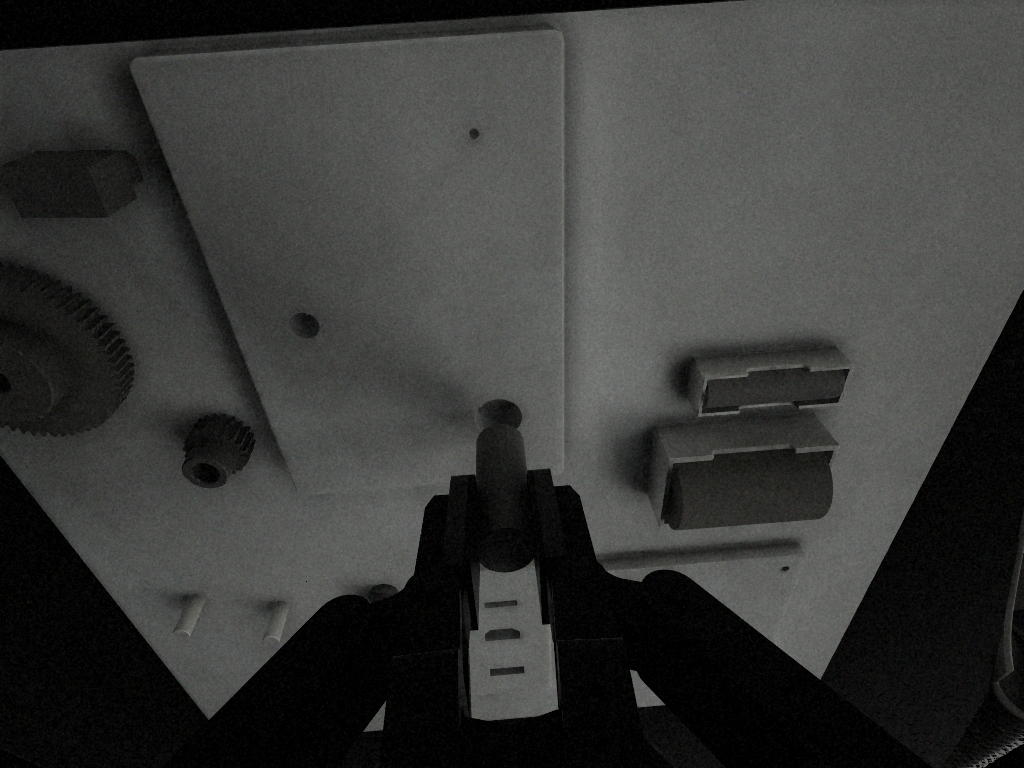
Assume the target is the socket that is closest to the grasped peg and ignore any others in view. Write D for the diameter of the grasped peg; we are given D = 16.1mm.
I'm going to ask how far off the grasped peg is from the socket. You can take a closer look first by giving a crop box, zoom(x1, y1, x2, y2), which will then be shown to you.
zoom(350, 320, 650, 620)
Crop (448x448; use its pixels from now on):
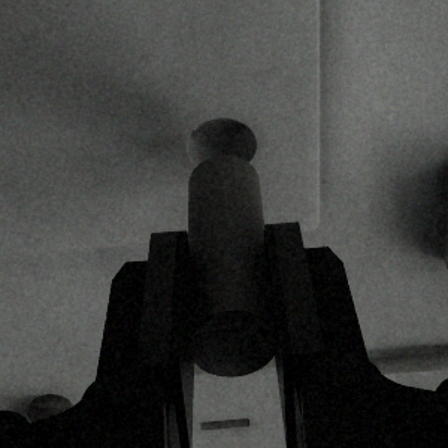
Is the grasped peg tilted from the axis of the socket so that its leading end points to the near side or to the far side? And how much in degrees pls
Far side, 6°
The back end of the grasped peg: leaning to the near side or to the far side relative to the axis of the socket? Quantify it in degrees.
Near side, 6°
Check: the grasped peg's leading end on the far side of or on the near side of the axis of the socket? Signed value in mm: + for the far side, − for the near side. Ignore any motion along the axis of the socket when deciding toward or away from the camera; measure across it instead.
-1.8
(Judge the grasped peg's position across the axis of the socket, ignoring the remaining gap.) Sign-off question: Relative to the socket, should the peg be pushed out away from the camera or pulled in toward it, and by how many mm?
Out away from the camera, 1.8 mm
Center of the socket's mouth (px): (221, 146)
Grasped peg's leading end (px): (224, 183)
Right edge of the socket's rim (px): (256, 144)
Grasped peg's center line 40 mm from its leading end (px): (230, 309)
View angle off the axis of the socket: 39°
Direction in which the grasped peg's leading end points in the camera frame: [-0.05, -0.49, 0.87]
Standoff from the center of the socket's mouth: 15.6 mm
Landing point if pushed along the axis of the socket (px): (221, 140)
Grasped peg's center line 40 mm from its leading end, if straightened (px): (233, 325)
